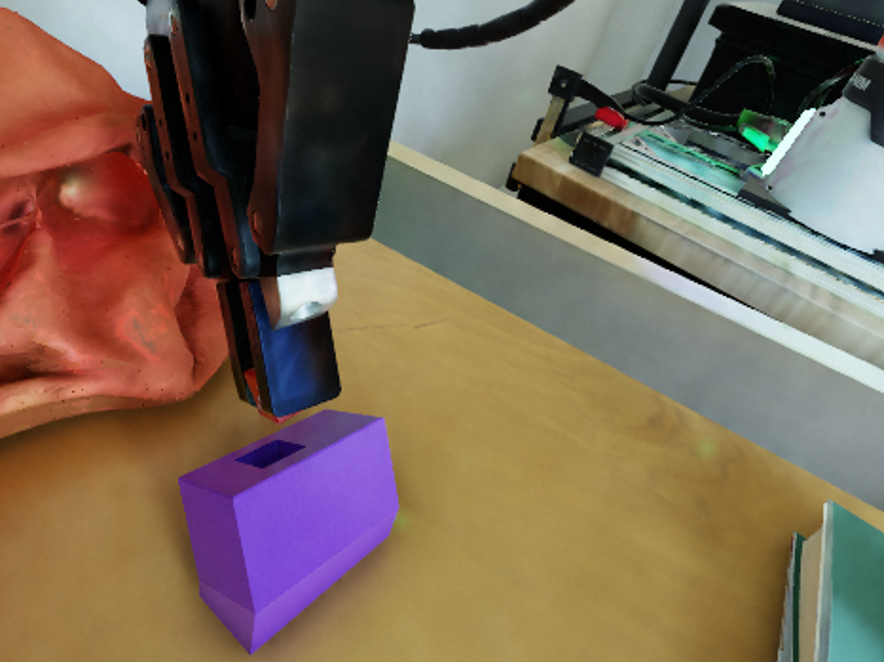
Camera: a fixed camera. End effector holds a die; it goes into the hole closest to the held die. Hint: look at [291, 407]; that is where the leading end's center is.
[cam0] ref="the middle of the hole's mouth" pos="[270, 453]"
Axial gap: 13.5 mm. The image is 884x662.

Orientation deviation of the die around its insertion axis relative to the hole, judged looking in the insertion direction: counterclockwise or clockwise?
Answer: clockwise

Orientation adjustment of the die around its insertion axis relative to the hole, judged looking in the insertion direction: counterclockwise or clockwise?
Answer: counterclockwise

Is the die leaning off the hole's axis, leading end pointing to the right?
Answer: yes

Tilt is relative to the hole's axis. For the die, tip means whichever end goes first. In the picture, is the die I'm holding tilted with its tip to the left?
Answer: No

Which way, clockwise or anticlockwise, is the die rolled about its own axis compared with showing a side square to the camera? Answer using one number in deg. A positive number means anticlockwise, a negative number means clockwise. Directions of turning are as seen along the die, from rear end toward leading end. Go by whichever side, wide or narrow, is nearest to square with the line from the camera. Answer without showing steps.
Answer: 17

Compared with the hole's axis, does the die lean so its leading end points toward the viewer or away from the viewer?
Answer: away

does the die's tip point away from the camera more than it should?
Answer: yes

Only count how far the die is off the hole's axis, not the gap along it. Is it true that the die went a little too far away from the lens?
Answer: No

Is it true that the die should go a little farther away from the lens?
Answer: Yes
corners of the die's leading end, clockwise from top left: [259, 415], [302, 391], [323, 399], [278, 426]
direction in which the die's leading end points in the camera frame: [0.30, 0.93, 0.22]
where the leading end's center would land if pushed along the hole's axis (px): [299, 451]
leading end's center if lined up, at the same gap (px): [262, 409]
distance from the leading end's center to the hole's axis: 10 mm
